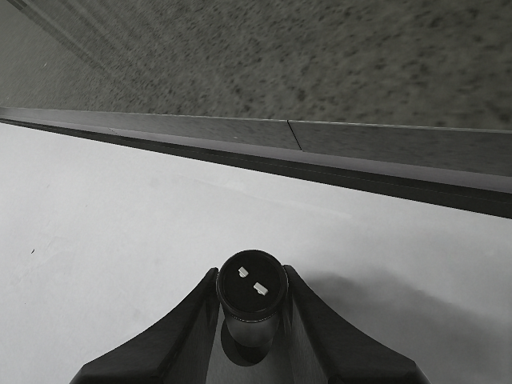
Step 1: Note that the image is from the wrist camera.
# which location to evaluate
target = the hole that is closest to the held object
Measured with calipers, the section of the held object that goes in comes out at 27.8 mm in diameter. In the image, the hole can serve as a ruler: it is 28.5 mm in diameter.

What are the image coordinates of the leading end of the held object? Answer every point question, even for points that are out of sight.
(252, 317)

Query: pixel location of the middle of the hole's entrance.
(246, 332)

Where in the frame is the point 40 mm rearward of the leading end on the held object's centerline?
(252, 284)

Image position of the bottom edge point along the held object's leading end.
(252, 348)

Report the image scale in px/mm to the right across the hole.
1.8

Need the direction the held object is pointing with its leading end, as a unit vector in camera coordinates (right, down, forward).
[0.00, 0.72, 0.69]

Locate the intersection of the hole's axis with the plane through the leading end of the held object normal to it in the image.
(244, 332)

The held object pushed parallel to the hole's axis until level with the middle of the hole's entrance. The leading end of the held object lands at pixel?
(254, 317)

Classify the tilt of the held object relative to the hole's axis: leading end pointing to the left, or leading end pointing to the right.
left

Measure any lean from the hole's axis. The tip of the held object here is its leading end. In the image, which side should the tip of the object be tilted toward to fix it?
Right

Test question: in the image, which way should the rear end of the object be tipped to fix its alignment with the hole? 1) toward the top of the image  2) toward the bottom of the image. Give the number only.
2

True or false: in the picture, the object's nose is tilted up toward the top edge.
False

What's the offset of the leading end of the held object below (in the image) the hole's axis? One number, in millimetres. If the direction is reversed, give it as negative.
-6.8
